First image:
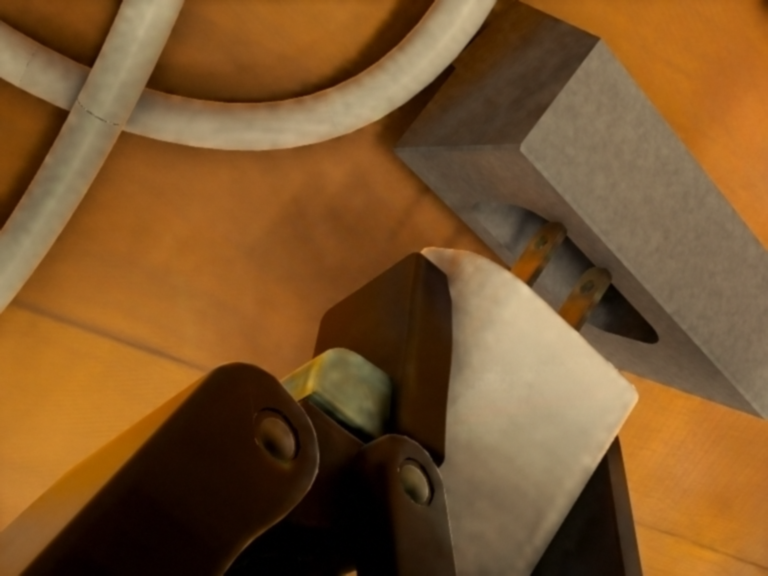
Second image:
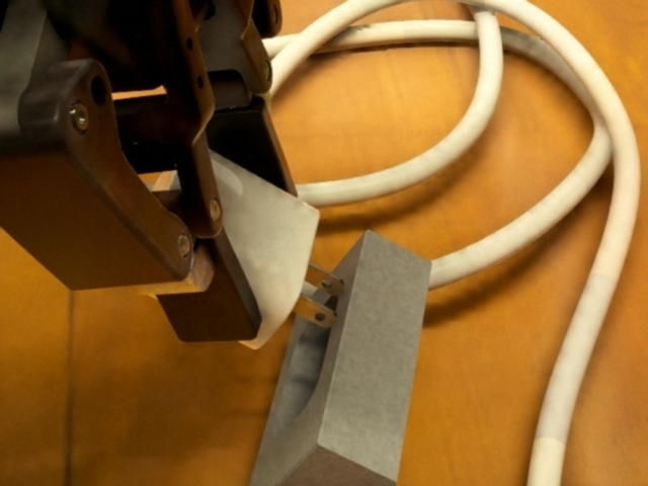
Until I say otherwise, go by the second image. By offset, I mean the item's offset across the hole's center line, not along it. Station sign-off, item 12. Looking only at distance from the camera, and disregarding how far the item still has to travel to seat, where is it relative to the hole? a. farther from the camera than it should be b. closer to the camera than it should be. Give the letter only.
b
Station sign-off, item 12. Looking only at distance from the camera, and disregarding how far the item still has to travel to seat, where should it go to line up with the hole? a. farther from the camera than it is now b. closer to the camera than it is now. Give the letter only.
a
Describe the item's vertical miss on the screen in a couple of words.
Too far up
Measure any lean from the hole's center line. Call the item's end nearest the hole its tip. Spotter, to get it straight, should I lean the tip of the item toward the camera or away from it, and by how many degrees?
Toward the camera, 3°
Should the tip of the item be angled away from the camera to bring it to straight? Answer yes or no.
no
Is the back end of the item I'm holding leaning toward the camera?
Yes.
